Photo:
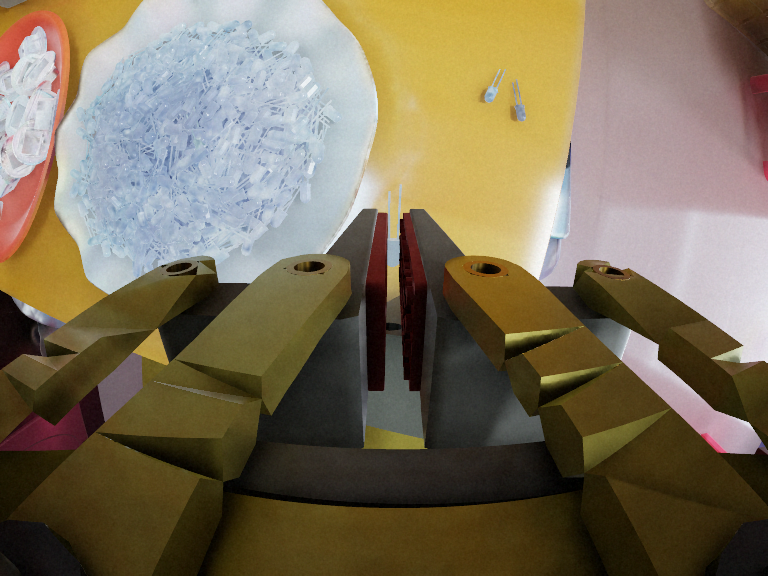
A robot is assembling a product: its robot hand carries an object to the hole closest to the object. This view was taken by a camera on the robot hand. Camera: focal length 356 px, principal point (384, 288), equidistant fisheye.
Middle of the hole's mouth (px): (389, 326)
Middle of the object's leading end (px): (392, 266)
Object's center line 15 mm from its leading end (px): (394, 218)
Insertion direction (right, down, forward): [-0.02, 0.98, 0.19]
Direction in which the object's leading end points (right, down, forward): [-0.04, 0.96, 0.28]
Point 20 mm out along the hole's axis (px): (391, 267)
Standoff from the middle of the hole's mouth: 21.1 mm
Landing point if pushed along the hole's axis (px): (390, 332)
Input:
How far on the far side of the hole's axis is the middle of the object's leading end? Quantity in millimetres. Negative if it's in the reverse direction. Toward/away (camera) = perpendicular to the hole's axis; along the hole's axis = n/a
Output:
-6.4
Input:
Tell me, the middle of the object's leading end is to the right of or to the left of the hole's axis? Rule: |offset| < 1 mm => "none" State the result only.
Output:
none
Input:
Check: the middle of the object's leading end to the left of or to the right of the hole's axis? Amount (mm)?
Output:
0.4 mm right
